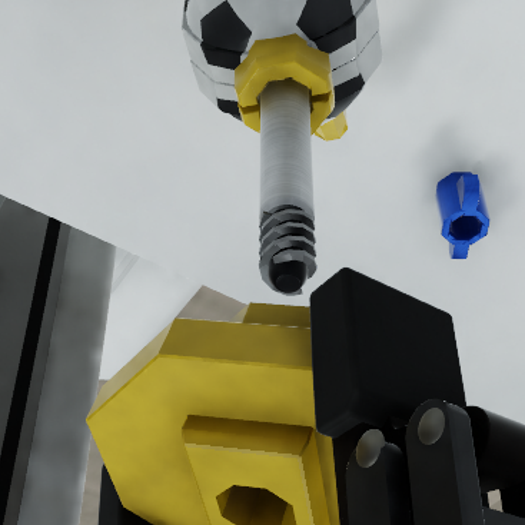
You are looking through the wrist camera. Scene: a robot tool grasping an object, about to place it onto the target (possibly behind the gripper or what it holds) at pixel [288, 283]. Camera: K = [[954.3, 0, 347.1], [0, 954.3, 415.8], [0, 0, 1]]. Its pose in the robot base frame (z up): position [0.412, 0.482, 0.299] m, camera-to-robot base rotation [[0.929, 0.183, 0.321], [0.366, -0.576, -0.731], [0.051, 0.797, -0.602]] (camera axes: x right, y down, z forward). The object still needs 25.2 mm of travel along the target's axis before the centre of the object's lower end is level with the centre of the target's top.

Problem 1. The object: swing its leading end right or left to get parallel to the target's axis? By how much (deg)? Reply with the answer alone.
Left, 14.6°
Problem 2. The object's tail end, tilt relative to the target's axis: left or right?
Left
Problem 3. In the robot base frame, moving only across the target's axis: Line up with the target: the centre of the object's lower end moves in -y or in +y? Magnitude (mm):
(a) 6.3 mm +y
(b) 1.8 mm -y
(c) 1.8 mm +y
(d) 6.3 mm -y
d
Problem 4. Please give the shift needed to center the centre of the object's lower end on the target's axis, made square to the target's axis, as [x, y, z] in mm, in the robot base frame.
[0.3, -6.3, 0.0]
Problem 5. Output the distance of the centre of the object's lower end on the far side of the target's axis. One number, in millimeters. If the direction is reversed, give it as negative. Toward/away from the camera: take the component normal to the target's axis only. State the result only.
-6.0
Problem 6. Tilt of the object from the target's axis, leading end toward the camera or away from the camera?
Away
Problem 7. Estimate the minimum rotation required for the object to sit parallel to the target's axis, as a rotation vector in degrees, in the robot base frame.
[-2, 15, 0]
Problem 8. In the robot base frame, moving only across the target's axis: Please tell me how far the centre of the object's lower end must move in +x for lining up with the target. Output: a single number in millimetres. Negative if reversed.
0.3
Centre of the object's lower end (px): (301, 372)
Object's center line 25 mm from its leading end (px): (259, 502)
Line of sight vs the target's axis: 45.0°
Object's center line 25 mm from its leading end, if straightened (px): (305, 512)
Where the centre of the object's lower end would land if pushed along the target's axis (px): (298, 257)
